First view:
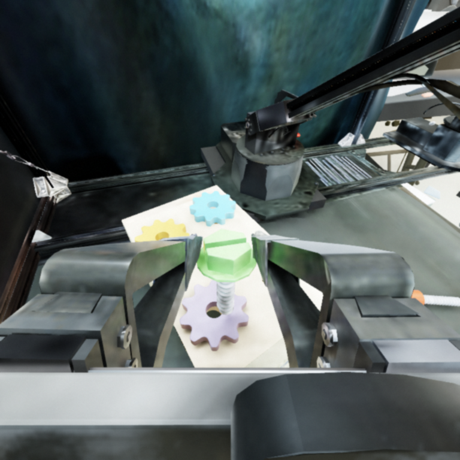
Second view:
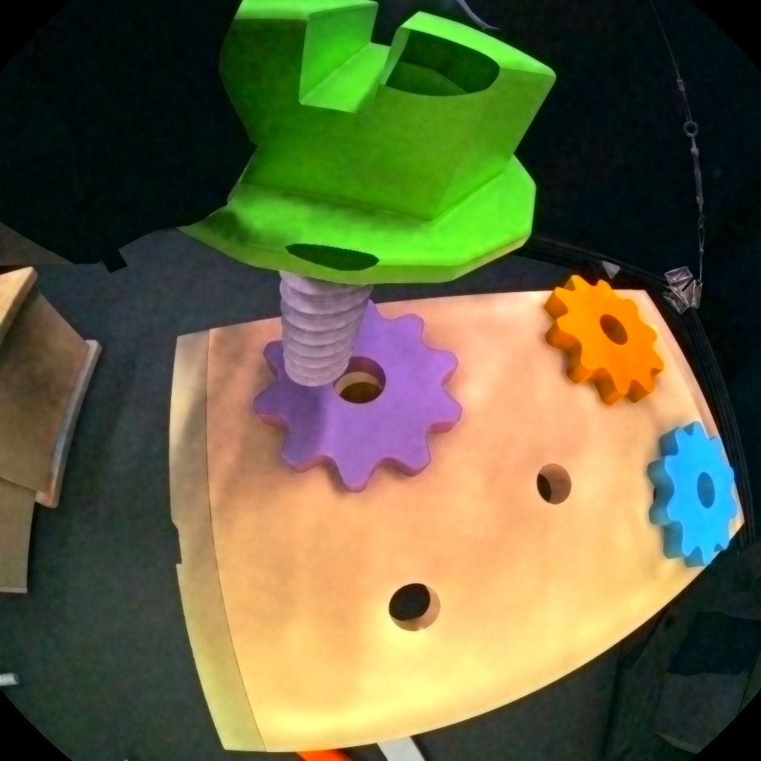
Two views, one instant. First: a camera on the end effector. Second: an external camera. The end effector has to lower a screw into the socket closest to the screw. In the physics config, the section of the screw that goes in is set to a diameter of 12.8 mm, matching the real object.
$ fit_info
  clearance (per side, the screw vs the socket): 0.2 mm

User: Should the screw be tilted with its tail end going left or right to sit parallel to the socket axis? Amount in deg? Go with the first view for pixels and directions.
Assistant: left, 2°

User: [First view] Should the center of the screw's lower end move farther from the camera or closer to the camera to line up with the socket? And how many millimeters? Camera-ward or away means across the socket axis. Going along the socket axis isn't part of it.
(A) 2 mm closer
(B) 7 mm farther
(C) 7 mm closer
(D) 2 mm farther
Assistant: B

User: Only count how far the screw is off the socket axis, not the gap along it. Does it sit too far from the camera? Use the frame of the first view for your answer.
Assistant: No.

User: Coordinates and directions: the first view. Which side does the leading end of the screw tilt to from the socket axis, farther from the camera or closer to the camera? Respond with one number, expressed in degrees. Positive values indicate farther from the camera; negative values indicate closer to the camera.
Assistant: -9

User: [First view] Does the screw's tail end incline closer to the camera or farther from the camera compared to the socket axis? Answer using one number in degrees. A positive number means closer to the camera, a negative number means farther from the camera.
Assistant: -9

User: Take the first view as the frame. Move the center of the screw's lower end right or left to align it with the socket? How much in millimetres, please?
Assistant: left, 9 mm

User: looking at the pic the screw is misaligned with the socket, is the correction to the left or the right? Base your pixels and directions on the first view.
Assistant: to the left
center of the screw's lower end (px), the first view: [225, 308]
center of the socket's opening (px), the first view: [214, 309]
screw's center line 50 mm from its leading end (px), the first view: [227, 255]
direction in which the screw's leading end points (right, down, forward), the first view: [-0.03, 0.80, 0.60]
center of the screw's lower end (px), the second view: [312, 365]
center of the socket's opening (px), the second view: [359, 378]
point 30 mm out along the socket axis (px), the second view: [363, 298]
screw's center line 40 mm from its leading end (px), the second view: [334, 197]
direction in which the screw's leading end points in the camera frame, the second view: [-0.22, 0.39, 0.90]
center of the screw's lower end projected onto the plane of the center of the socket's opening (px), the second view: [319, 399]
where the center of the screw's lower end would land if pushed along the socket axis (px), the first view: [225, 318]

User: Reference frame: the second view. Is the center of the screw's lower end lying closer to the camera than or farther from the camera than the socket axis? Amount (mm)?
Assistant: closer, 5 mm

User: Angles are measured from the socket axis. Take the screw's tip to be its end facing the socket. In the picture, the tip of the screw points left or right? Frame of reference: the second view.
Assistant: left
